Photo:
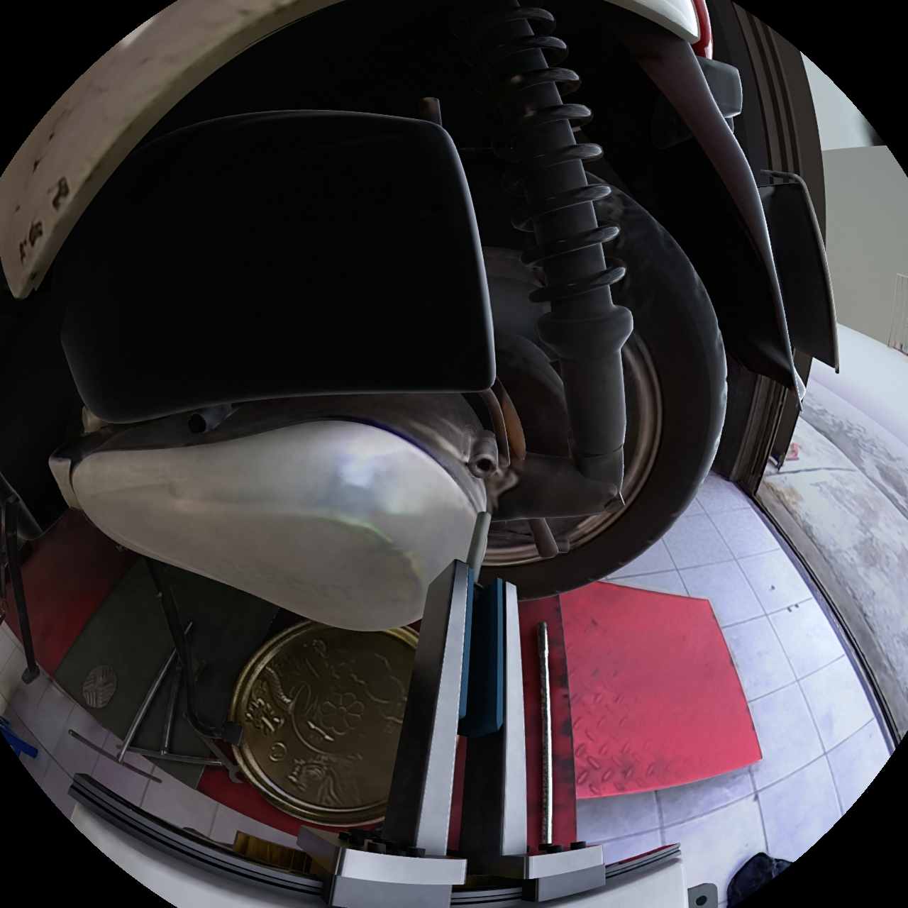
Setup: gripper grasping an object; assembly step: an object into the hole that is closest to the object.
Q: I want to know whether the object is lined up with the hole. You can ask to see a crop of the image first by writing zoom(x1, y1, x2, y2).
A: zoom(370, 440, 550, 620)
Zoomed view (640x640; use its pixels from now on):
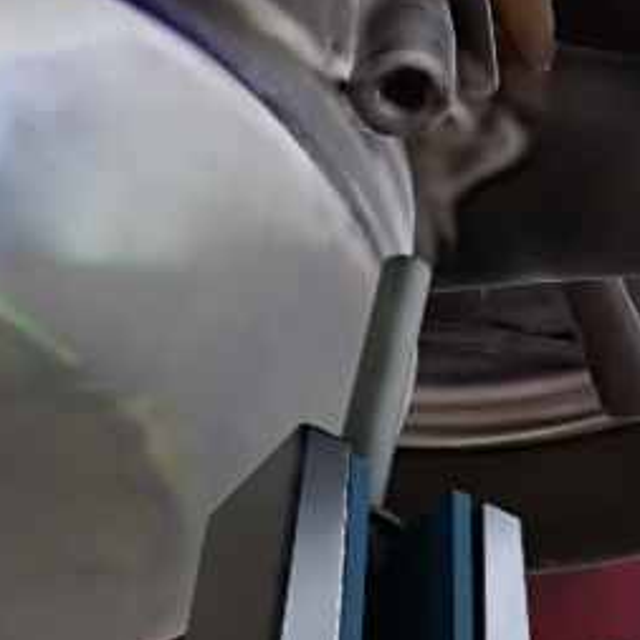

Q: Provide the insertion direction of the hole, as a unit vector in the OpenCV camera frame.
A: [0.10, -0.51, 0.85]

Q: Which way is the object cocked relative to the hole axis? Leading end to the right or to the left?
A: Right

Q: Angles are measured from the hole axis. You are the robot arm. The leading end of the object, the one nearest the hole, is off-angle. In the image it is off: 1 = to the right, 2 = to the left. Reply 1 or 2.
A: 1

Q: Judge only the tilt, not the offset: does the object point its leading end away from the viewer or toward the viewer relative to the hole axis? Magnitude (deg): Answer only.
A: Toward, 14°

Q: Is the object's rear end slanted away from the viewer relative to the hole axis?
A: Yes

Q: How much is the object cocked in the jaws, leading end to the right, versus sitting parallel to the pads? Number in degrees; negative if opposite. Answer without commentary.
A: +1

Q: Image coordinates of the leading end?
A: (407, 266)

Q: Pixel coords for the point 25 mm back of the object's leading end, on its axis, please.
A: (366, 448)

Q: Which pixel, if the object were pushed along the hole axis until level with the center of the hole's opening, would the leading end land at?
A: (415, 111)

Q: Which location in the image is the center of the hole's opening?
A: (400, 96)

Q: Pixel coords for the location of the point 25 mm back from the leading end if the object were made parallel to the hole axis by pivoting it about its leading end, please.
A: (397, 420)

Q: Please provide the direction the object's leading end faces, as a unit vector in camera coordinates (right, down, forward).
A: [0.22, -0.69, 0.69]

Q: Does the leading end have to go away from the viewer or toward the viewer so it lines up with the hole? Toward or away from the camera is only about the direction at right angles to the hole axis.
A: Toward

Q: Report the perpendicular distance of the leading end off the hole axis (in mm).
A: 3 mm
